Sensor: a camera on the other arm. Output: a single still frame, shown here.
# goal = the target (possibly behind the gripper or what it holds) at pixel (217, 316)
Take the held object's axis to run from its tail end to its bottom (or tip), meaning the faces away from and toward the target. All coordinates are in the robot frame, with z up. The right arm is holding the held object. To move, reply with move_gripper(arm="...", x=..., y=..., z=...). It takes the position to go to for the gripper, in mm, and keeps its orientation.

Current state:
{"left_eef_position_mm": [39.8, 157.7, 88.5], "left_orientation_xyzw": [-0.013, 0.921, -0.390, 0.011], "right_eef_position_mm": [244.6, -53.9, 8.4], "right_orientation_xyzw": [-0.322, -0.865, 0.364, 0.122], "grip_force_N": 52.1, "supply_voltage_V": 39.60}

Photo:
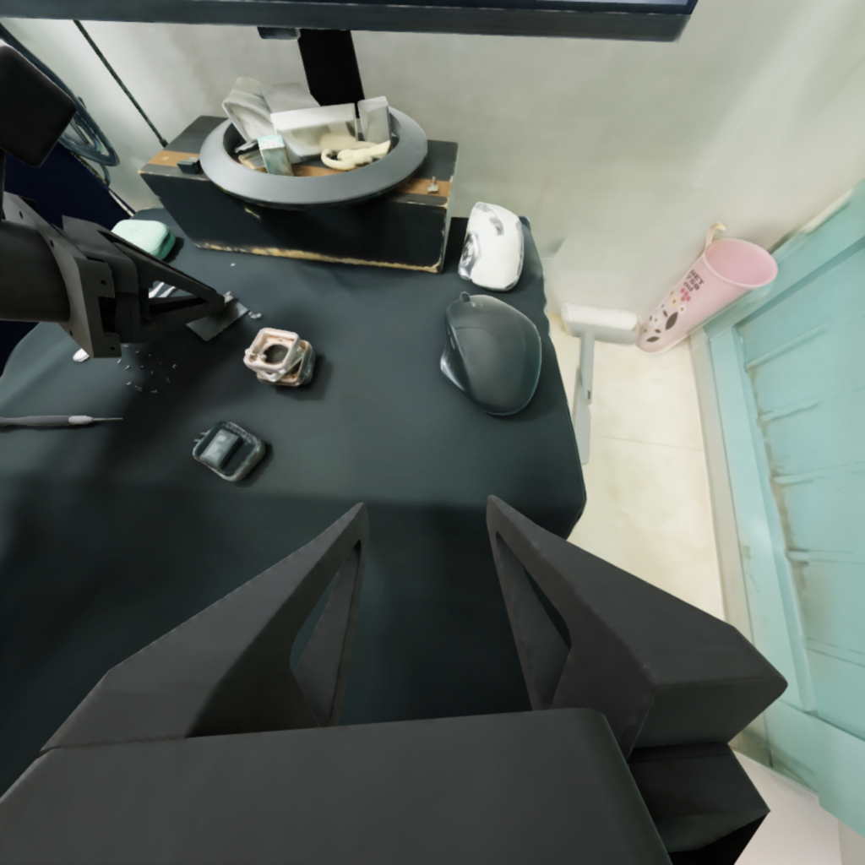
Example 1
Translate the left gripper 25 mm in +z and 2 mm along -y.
move_gripper(arm="left", x=39.8, y=155.7, z=113.5)

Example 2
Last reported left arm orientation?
[-0.013, 0.921, -0.390, 0.011]
